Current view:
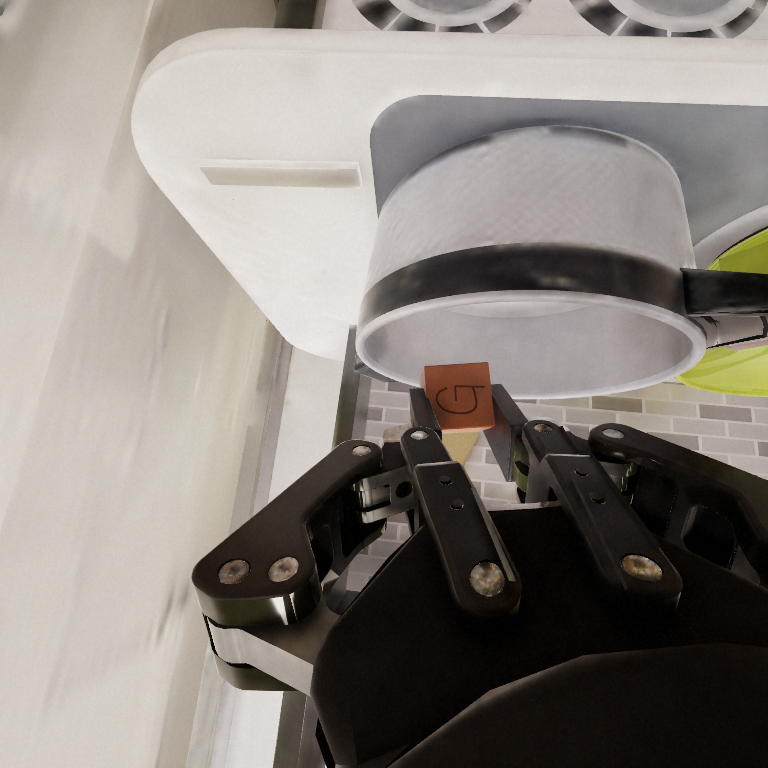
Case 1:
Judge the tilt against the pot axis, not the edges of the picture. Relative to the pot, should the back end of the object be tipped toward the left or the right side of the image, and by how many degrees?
Toward the left side, 9 degrees

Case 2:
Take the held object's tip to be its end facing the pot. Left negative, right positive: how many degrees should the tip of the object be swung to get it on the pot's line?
9°

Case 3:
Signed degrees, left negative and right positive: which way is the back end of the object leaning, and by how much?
+9°

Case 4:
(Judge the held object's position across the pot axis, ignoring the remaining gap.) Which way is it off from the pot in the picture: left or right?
Left

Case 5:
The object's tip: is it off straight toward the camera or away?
Toward, by 4°.

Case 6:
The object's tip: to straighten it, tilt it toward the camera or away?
Away, by 4°.

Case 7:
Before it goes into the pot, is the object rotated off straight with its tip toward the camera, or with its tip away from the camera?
It's rotated with its tip toward the camera.
